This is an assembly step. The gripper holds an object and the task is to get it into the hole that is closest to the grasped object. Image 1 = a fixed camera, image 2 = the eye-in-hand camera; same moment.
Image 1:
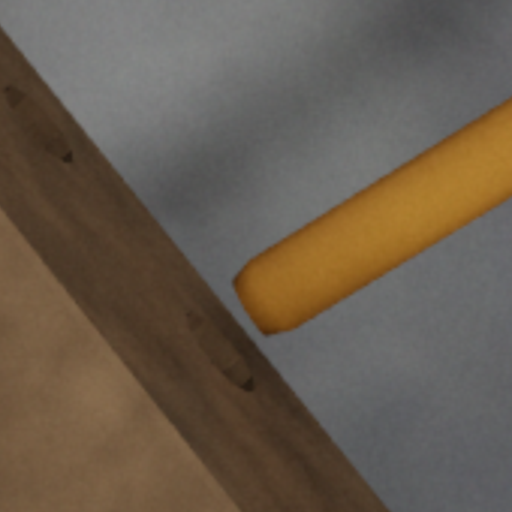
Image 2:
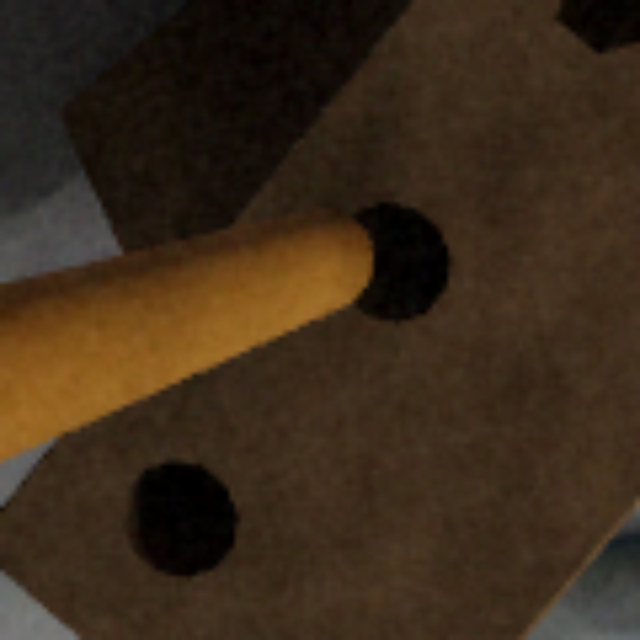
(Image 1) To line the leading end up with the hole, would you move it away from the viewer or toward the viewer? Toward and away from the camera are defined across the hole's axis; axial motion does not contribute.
Toward
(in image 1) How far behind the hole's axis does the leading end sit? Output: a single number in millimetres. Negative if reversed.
3.4
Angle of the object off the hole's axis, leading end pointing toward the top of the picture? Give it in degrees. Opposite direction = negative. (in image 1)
9
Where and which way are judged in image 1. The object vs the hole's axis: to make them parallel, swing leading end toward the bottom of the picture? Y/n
Yes
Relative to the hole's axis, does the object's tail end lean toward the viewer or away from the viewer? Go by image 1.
Away
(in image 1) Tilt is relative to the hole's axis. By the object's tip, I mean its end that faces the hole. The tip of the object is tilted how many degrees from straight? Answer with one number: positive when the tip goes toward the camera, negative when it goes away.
+5°
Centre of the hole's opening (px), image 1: x=220, y=351
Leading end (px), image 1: x=250, y=307
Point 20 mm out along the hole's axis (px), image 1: x=413, y=188
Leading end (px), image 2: x=329, y=257
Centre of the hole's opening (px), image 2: x=391, y=262
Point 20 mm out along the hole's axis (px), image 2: x=328, y=342
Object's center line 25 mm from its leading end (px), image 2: x=247, y=285
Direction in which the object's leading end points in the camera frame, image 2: [0.16, 0.11, 0.98]
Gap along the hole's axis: 3.2 mm
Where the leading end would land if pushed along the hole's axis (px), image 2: x=339, y=245
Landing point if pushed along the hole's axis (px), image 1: x=220, y=333
